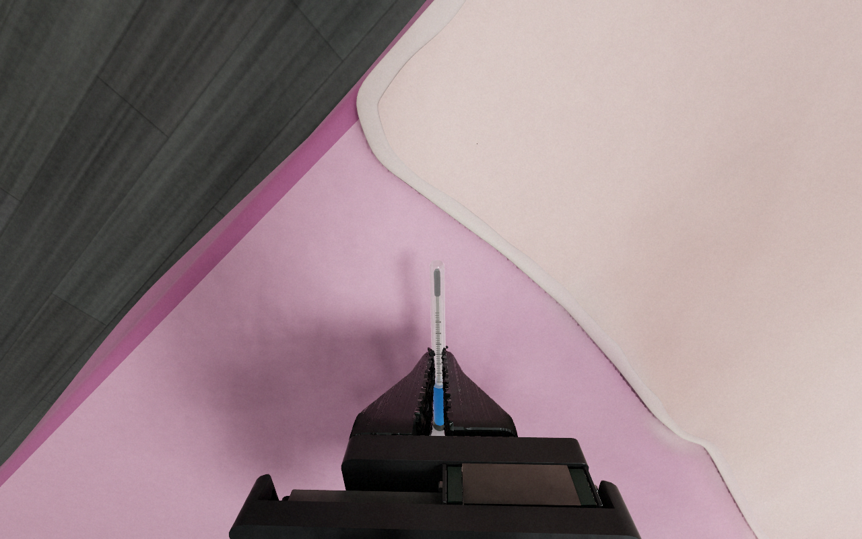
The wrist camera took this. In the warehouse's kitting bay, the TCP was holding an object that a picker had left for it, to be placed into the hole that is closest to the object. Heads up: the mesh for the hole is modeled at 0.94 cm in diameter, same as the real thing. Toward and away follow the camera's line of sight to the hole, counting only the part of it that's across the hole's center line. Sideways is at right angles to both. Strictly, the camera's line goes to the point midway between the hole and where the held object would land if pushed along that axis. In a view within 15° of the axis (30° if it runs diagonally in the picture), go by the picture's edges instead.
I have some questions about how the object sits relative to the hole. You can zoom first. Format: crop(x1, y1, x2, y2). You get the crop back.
crop(390, 360, 490, 460)
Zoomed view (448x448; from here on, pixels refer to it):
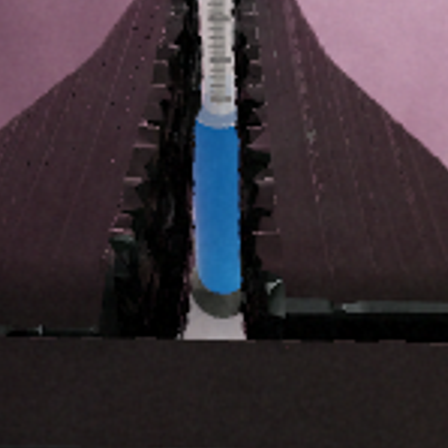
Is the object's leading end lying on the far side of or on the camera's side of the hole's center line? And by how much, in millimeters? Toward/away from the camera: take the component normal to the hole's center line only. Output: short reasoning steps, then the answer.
Leading end at [223, 271], hole at [220, 285]
Gap along the axis ≈ 1.2 mm
Pushed straight in, it lands at [222, 274]
Its miss has a component of 10.2 px away from the camera
Scale that way ≈ 6.65 px/mm
Offset = 10.2 / 6.65 = 1.5 mm
Answer: far side, 1.5 mm
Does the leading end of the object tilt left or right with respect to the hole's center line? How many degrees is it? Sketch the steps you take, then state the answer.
Leading end at [223, 271]
50 mm back along its center line: [219, 57]
If it were straight, that would be at [298, 117]
The difference has a component of 98.4 px left
At about 8.03 px/mm, that's 98.4 / 8.03 = 12.3 mm
Its back end leans asin(12.3 / 50) = 14° that way, so its leading end points right
Answer: right, 14°
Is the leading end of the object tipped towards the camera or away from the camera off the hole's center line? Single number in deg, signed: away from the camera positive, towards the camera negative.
-3
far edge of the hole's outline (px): [234, 257]
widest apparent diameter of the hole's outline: 67 px
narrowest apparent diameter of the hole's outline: 61 px
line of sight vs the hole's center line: 23°
